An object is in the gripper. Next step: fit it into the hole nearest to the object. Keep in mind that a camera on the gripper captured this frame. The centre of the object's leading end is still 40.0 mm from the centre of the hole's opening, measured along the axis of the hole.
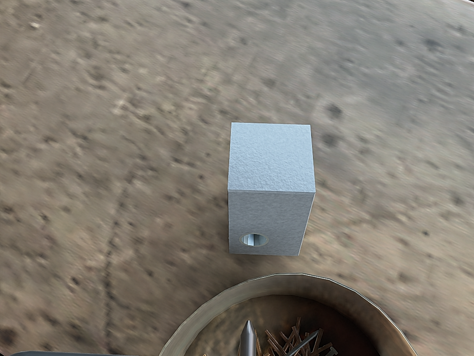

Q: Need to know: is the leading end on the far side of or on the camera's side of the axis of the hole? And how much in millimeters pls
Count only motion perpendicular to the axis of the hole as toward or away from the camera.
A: 11 mm to the camera's side
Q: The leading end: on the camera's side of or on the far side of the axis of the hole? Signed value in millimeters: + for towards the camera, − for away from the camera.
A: +11
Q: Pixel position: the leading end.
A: (248, 321)
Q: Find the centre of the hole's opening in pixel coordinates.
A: (253, 239)
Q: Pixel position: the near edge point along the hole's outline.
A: (254, 233)
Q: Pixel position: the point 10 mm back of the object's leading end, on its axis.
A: (247, 348)
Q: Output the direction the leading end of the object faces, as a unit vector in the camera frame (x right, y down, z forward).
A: [0.05, -0.80, 0.60]
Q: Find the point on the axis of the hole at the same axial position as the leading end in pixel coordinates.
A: (252, 330)
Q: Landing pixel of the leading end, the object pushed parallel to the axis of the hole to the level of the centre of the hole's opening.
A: (250, 228)
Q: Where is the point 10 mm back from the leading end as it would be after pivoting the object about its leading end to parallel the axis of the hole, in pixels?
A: (248, 348)
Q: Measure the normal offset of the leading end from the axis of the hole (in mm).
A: 11
